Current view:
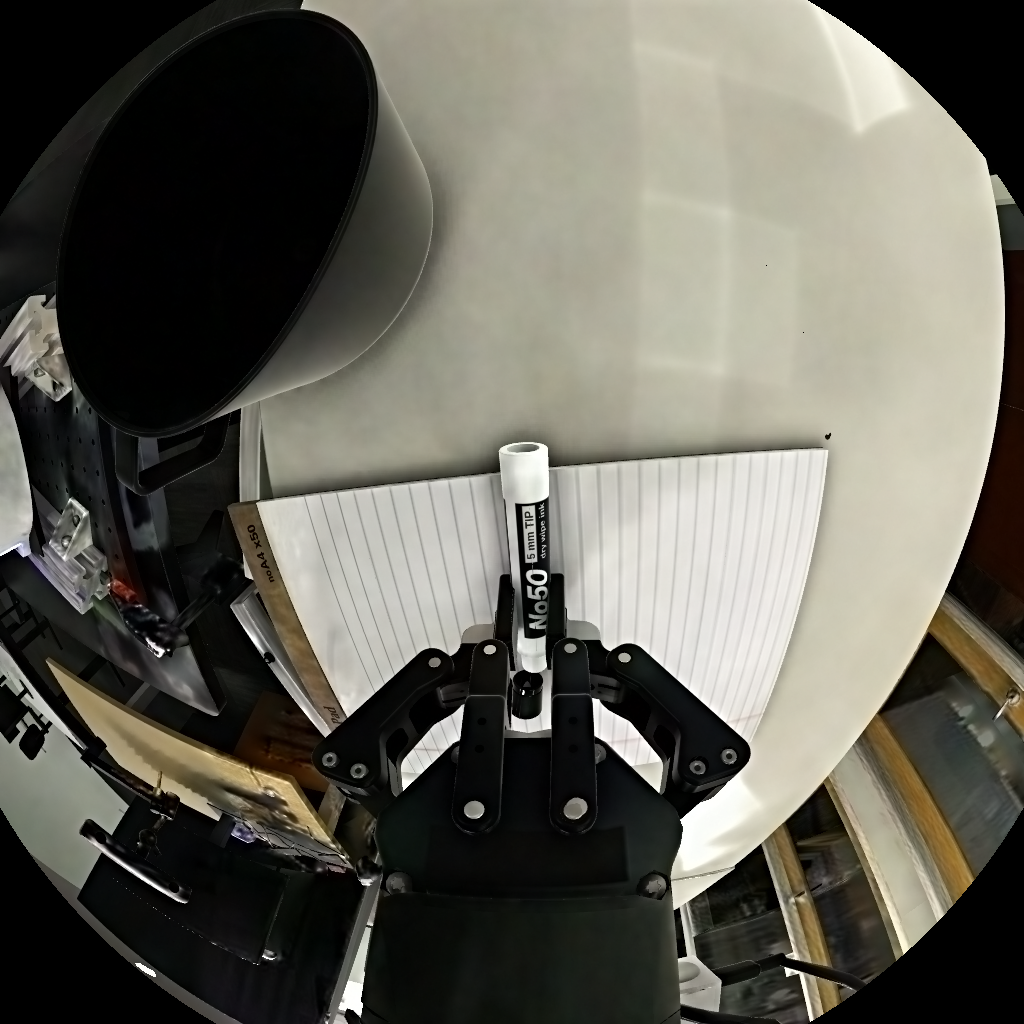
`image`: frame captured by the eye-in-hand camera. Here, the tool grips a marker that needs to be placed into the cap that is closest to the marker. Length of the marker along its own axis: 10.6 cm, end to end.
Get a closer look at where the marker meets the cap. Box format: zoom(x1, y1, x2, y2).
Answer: zoom(450, 570, 600, 720)
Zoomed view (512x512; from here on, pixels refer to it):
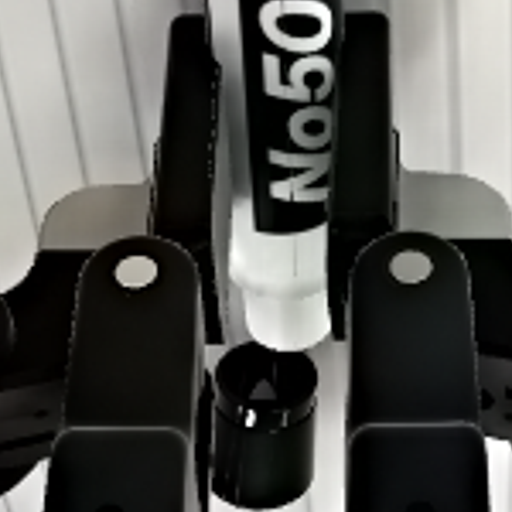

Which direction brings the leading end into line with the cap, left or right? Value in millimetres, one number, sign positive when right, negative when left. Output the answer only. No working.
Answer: -2.6

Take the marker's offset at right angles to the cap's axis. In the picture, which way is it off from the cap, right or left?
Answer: right

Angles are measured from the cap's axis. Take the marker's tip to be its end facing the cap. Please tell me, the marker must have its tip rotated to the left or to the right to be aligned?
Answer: To the left.

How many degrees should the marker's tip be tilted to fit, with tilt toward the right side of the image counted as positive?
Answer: -6°

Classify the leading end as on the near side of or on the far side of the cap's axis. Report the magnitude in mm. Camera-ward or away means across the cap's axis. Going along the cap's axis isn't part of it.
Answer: 1.4 mm to the near side

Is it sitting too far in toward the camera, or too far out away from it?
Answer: Too far in toward the camera

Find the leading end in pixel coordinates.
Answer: (289, 320)

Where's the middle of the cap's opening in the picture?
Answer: (266, 374)

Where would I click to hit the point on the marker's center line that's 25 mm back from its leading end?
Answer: (283, 189)

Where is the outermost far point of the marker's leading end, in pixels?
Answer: (291, 291)

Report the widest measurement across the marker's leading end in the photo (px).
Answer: 85

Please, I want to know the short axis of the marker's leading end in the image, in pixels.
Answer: 59

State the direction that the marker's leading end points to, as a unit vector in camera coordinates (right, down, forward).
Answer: [0.07, 0.91, 0.41]

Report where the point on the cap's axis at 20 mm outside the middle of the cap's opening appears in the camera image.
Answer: (274, 276)

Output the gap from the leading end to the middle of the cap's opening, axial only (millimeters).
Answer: 12.9

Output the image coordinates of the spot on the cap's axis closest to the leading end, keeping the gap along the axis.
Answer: (271, 312)

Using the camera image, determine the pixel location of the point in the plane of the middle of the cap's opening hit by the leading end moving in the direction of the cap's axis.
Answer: (283, 382)

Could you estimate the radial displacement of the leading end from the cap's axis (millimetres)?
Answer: 3.0

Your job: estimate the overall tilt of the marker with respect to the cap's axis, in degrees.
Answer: 6
